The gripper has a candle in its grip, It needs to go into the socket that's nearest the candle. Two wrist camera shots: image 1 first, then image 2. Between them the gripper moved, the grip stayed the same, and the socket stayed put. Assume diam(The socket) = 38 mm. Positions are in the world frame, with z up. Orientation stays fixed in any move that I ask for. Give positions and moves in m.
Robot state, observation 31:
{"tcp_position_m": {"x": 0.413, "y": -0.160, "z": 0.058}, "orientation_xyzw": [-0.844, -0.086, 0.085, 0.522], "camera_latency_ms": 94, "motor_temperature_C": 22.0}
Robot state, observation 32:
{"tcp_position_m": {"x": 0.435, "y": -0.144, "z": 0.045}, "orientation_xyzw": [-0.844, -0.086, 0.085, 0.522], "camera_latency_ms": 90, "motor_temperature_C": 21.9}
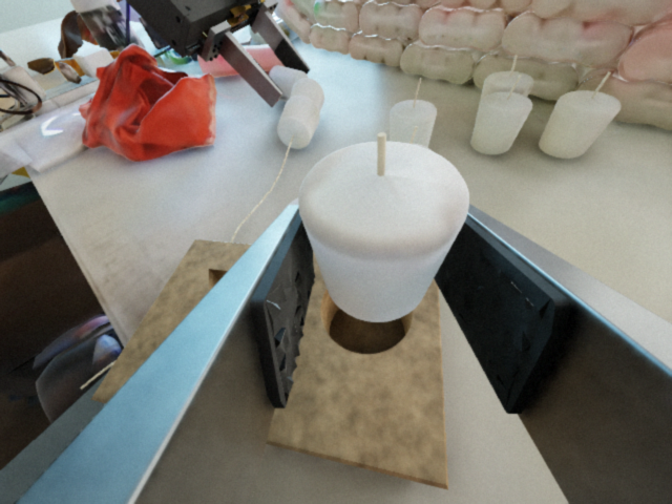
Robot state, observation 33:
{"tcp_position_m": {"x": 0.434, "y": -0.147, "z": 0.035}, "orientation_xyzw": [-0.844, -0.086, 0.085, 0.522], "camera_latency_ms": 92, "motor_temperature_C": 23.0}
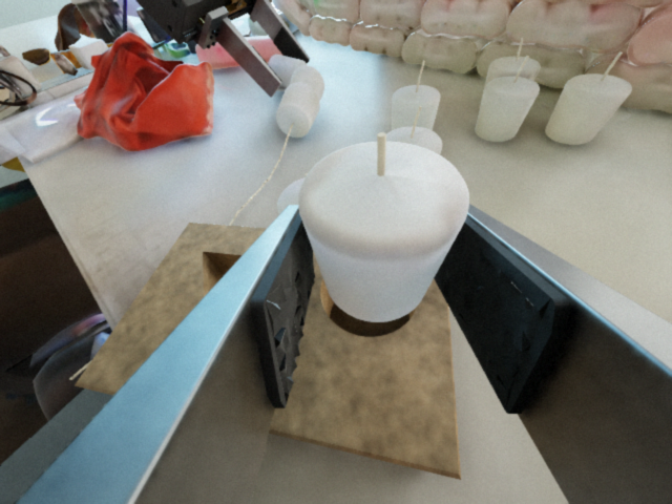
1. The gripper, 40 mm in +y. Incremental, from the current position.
{"x": 0.000, "y": 0.040, "z": 0.000}
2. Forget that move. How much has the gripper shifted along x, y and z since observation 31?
{"x": 0.021, "y": 0.013, "z": -0.023}
